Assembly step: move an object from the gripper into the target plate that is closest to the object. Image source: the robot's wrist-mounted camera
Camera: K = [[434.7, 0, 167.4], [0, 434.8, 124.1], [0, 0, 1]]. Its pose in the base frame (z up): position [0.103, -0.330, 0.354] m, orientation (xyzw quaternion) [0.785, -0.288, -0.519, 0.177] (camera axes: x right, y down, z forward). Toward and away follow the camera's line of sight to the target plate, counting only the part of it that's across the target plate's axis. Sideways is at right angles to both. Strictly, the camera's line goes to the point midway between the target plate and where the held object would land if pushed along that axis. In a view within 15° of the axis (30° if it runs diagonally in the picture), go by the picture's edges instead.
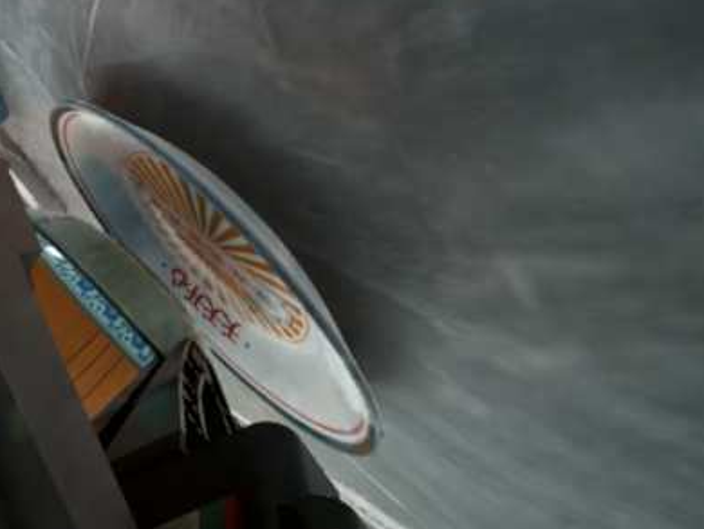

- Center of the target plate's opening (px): [178, 274]
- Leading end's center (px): [143, 285]
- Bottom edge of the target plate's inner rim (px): [333, 445]
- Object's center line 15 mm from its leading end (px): [121, 308]
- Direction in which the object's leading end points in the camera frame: [0.67, -0.60, 0.45]
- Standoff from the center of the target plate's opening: 10 mm
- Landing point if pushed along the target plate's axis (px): [157, 271]
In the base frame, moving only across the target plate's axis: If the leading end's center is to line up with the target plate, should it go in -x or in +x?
+x
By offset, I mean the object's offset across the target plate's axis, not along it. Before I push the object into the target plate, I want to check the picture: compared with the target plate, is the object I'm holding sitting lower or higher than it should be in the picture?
higher
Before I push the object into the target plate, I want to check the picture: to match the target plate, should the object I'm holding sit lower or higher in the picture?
lower
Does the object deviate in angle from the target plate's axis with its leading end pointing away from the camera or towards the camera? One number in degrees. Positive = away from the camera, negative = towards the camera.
2
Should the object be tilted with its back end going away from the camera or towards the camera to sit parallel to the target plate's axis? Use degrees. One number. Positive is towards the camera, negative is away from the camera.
-2
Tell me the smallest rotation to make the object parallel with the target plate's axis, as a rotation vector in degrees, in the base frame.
[-3, -3, 0]
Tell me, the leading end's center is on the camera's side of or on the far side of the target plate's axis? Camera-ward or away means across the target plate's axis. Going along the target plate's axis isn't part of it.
Far side
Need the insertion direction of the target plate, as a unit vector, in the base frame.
[0.00, 0.00, -1.00]
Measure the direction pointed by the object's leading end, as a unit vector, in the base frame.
[-0.05, 0.05, -1.00]
